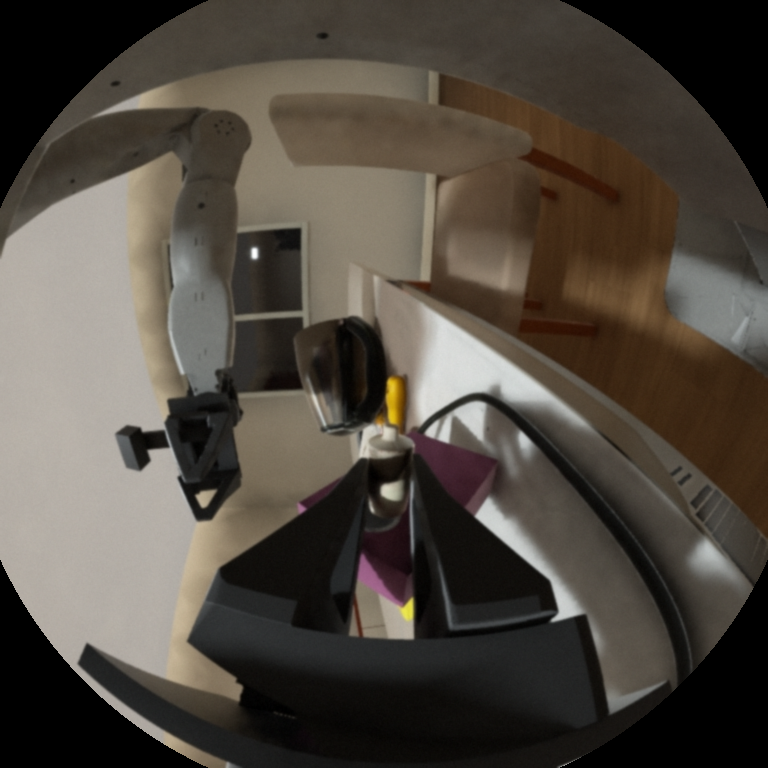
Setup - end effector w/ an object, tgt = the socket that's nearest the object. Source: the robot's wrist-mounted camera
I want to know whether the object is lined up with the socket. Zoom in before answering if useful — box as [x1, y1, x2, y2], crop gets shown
[320, 370, 470, 520]
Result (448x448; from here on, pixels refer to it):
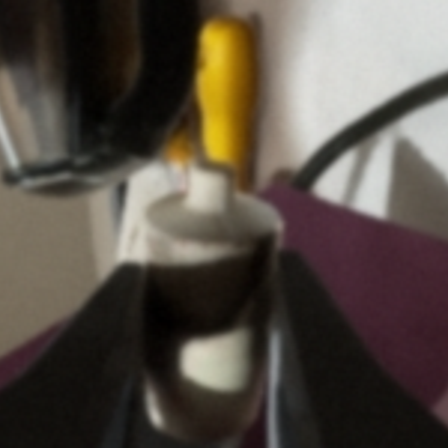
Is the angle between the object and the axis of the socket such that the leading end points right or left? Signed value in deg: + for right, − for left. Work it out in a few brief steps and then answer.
Leading end at [202, 412]
30 mm back along its center line: [211, 228]
If it were straight, that would be at [207, 241]
The difference has a component of 4.1 px right
At about 7.79 px/mm, that's 4.1 / 7.79 = 0.5 mm
Its tail end leans asin(0.5 / 30) = 1° that way, so its leading end points left
Answer: -1
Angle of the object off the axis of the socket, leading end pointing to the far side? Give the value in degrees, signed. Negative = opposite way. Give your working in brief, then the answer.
If it were straight, the object would be seen about 46° from end-on
It's seen about 53° from end-on
Its tail end leans 53 - 46 = 7° to the far side, so its leading end points to the near side
Answer: -7
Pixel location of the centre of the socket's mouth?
[163, 426]
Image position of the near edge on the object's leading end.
[203, 446]
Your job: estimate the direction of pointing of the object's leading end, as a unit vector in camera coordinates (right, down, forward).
[-0.03, 0.98, 0.22]
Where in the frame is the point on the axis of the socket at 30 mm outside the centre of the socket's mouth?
[163, 261]
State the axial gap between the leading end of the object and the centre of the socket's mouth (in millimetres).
3.5 mm
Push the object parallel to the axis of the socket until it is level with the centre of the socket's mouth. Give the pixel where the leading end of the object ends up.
[201, 429]
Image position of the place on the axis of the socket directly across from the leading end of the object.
[163, 410]
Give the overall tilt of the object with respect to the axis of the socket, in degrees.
7°
